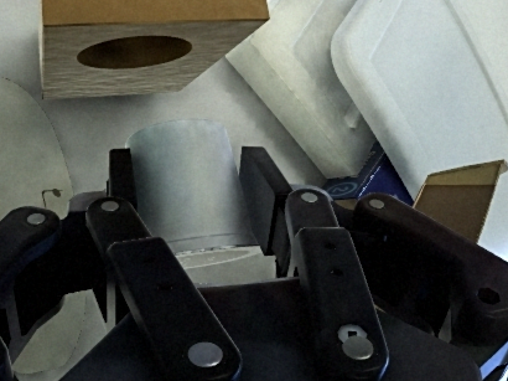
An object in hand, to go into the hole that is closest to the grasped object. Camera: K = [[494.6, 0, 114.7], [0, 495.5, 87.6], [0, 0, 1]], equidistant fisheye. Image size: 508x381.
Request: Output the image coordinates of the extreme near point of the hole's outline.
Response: (130, 36)
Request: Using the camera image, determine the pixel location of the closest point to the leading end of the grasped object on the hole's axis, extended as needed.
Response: (143, 140)
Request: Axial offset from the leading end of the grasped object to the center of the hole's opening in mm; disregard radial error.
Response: 31.9 mm
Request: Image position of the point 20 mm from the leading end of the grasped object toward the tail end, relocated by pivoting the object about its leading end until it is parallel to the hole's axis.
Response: (181, 193)
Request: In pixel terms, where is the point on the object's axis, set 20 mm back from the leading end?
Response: (183, 191)
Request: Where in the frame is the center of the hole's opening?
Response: (134, 54)
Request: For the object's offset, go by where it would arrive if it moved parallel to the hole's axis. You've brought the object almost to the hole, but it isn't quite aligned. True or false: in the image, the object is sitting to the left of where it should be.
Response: False
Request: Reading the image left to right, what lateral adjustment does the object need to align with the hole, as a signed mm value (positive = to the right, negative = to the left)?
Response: -11.6 mm
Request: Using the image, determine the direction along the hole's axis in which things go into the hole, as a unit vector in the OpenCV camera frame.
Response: [-0.09, -0.97, 0.21]
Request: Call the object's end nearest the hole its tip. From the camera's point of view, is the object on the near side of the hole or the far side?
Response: The far side.
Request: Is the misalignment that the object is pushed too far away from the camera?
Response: Yes
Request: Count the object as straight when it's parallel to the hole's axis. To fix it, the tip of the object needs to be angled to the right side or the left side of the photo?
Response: It needs to be angled to the right side.
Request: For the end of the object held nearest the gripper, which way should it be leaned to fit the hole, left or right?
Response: left
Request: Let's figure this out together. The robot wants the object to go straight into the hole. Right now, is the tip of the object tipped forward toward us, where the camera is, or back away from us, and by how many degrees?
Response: Back away from us, 15 degrees.
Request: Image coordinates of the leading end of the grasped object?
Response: (175, 138)
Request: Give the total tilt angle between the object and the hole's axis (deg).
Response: 15 deg
